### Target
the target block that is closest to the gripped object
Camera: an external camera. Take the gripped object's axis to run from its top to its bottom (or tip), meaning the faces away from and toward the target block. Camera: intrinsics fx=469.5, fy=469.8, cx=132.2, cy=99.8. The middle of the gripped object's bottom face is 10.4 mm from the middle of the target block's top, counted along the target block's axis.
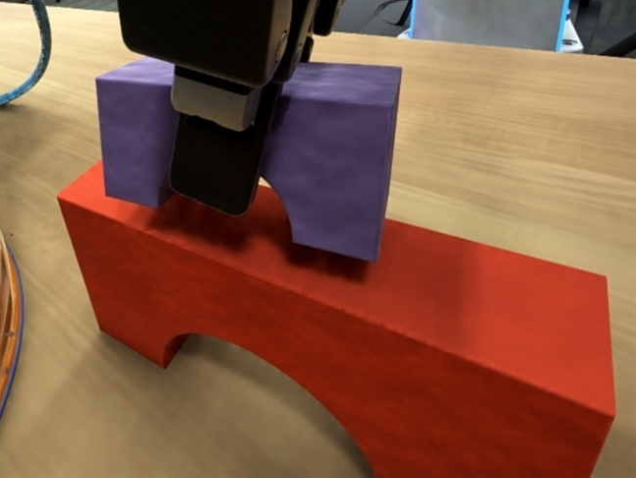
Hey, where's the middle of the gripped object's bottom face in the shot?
[242, 195]
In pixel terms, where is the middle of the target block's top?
[263, 225]
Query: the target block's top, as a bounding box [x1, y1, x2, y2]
[53, 145, 619, 421]
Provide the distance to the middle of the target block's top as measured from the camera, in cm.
15.1 cm
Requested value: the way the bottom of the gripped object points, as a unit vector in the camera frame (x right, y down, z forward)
[0.06, 0.96, 0.28]
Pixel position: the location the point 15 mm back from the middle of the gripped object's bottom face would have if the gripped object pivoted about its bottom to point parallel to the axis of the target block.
[237, 152]
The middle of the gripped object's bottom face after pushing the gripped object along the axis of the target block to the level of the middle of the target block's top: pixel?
[245, 222]
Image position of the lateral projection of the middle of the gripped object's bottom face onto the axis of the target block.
[260, 198]
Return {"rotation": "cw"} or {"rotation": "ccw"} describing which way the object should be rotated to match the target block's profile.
{"rotation": "cw"}
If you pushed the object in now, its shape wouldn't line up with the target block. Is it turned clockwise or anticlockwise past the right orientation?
It's turned anticlockwise past it.
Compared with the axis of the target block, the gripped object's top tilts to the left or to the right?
Right
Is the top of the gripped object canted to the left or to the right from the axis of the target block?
Right
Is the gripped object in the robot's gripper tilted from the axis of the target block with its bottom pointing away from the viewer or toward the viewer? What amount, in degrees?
10 degrees toward
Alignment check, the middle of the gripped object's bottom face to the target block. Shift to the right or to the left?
Right
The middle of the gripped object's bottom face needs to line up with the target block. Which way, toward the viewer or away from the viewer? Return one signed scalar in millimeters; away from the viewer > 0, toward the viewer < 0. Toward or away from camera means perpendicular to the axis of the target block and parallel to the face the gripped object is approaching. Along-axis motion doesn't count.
-1.8
